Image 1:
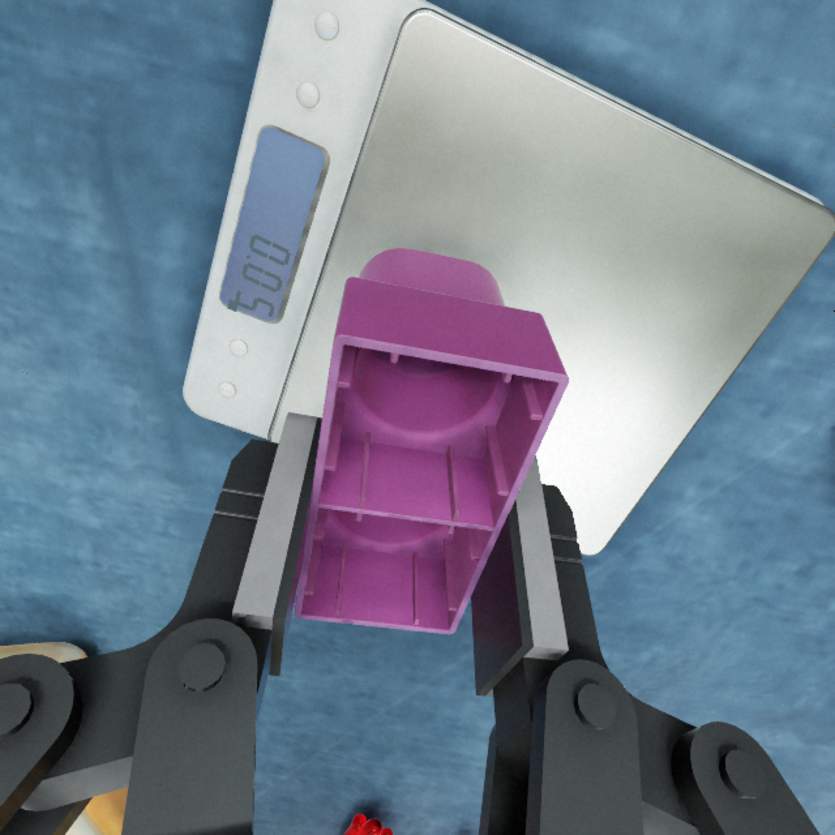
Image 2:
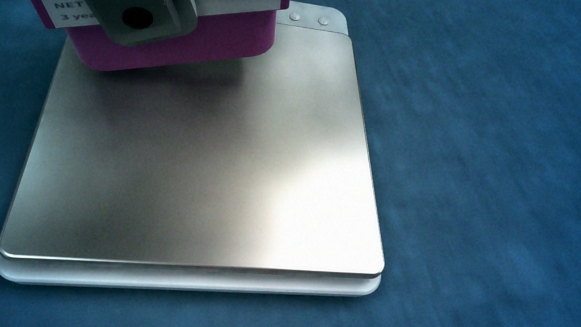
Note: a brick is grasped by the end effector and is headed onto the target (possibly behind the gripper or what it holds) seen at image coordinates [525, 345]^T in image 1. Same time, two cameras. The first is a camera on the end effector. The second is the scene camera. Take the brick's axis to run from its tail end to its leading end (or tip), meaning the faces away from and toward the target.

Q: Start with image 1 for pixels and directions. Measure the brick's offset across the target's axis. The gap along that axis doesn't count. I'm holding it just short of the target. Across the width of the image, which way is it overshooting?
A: To the left.
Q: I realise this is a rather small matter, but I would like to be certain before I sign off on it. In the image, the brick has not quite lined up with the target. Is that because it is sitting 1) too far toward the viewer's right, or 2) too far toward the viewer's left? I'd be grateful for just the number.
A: 2
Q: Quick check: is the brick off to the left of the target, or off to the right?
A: It's off to the left.
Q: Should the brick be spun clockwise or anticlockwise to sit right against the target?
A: clockwise
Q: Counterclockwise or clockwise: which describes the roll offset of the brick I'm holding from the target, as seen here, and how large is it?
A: Counterclockwise, 10°.
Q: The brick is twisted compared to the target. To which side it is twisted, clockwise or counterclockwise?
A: Counterclockwise
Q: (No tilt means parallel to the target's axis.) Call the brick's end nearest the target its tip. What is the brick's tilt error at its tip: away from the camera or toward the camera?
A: The tip is off by 10° toward the camera.
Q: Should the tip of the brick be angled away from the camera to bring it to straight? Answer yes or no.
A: yes
